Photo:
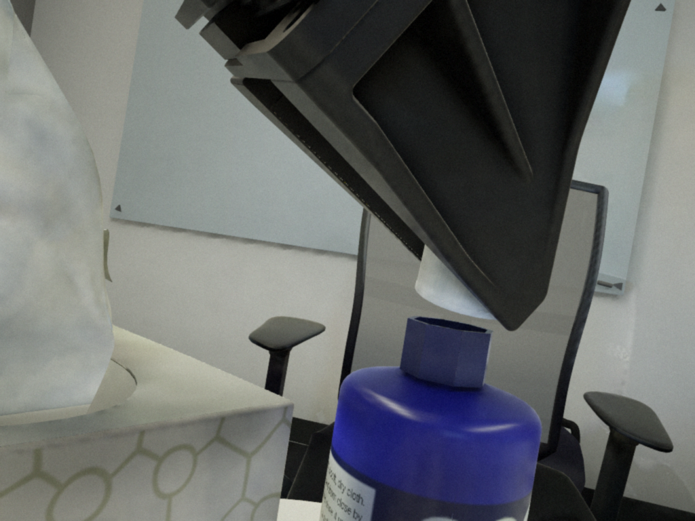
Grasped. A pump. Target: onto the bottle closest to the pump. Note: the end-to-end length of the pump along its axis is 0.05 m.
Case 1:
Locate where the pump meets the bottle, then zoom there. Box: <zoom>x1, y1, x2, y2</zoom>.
<zoom>340, 190, 560, 410</zoom>
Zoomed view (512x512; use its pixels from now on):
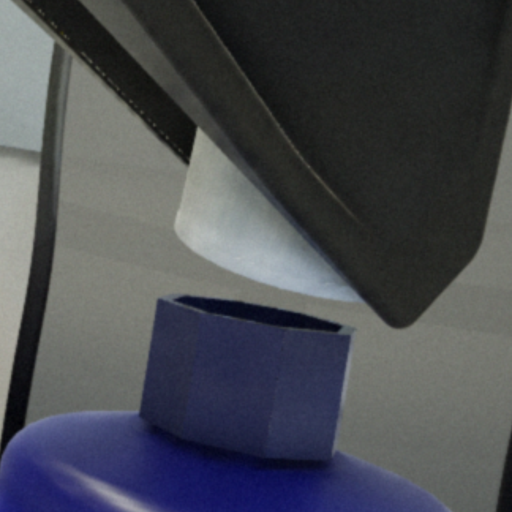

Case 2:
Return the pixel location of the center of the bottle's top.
(257, 313)

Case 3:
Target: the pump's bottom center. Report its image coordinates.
(298, 252)

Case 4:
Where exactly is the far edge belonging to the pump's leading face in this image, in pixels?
(304, 220)

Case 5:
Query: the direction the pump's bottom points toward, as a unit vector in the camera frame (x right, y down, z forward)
[-0.17, 0.95, 0.26]

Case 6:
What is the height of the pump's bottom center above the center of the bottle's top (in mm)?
7

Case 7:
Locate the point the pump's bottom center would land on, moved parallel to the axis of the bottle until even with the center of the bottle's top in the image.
(288, 316)

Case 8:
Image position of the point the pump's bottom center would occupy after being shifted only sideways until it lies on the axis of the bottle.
(267, 248)

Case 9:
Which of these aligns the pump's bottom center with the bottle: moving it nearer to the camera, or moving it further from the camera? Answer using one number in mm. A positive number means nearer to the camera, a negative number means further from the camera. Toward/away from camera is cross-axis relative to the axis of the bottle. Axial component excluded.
2

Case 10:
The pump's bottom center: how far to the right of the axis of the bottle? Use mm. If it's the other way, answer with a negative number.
3

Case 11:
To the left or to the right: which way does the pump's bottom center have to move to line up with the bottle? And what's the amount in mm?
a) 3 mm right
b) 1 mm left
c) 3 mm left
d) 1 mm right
c

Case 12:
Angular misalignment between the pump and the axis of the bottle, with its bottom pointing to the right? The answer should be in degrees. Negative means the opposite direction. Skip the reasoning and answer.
-4

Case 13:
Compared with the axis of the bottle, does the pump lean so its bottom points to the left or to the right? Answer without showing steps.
left

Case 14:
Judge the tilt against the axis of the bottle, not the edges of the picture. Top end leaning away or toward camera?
toward
